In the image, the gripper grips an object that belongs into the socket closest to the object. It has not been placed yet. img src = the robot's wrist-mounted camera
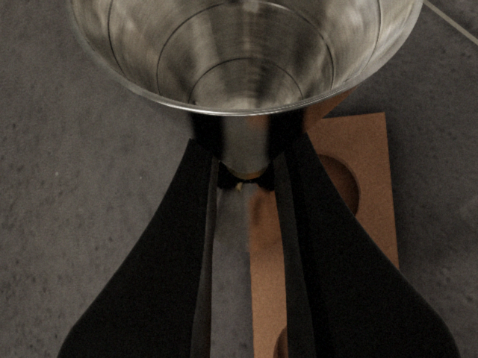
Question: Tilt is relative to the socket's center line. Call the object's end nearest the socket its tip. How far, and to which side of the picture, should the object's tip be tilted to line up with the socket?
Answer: 13° to the right
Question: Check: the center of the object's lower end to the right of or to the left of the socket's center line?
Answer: left
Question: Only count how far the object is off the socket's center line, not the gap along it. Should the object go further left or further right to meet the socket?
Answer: right
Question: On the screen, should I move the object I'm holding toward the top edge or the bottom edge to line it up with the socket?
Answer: top
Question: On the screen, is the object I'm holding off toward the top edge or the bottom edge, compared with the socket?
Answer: bottom
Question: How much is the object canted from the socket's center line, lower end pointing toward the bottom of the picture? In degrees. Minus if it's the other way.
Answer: 14
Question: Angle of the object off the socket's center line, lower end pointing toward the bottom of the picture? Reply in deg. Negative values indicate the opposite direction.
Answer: 14
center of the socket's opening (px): (311,195)
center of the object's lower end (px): (248,203)
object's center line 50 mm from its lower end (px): (246,156)
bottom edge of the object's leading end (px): (248,252)
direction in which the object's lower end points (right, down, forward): [0.03, 0.35, 0.94]
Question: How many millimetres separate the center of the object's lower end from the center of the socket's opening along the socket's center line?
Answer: Hard to tell when looking along the axis: roughly 16 to 34 mm. A look from the side would settle it.
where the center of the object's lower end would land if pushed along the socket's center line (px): (260,206)
